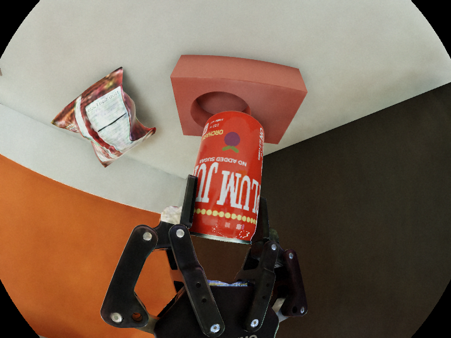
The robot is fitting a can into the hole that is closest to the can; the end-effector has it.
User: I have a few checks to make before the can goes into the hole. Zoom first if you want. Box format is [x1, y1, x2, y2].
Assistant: [110, 50, 360, 300]
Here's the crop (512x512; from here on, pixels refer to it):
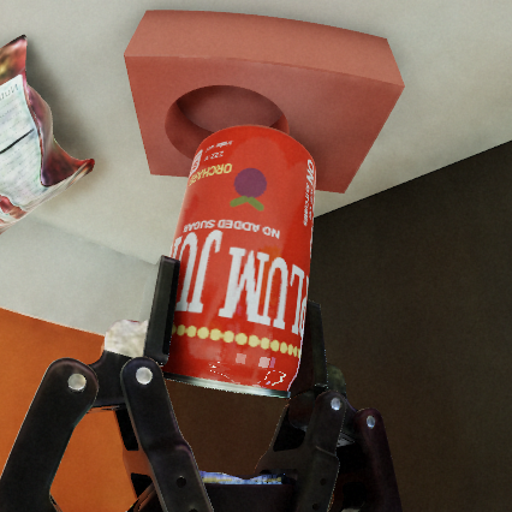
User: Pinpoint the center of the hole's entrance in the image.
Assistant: x=226, y=132
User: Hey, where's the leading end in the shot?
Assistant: x=256, y=157
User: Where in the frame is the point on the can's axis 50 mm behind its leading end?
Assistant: x=241, y=254
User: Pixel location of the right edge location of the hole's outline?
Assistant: x=288, y=138
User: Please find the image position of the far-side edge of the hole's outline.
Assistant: x=225, y=168
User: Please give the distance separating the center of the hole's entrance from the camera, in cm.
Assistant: 16.8 cm
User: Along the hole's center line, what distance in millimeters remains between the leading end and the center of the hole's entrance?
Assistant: 7.1 mm
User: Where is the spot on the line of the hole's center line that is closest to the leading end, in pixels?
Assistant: x=224, y=143
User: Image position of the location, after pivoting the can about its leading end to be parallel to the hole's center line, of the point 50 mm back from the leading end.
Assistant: x=250, y=254
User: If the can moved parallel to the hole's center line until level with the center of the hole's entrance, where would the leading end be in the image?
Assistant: x=257, y=146
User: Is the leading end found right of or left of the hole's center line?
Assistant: right
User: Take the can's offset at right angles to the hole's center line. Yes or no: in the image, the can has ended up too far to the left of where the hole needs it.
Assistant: No
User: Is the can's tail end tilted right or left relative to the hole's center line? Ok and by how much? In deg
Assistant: left, 5 degrees
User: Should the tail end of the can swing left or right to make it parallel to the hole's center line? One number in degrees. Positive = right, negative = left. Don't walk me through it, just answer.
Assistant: 5
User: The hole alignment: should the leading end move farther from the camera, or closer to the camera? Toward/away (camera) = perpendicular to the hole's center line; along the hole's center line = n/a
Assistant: closer
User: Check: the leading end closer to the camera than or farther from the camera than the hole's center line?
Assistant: farther
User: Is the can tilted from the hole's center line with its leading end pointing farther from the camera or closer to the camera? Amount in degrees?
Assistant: closer, 1 degree
